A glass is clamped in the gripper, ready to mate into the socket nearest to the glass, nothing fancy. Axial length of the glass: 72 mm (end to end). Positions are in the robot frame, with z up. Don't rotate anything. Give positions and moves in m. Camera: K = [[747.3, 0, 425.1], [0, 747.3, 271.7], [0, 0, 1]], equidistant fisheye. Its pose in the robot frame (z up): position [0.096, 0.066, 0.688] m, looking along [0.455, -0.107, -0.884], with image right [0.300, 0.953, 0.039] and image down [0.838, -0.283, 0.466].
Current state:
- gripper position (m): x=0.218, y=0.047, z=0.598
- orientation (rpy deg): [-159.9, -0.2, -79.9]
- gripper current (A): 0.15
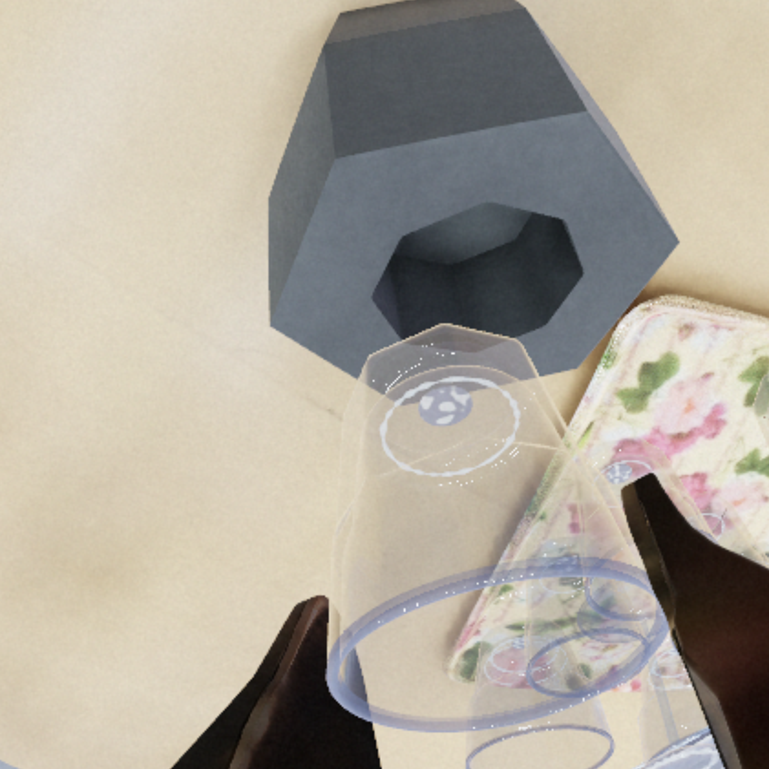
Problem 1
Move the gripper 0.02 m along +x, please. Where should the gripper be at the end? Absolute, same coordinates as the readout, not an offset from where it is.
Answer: x=0.238, y=0.047, z=0.598

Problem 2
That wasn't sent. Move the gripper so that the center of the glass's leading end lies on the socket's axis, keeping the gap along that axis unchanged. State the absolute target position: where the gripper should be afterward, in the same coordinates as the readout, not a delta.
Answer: x=0.218, y=0.063, z=0.598
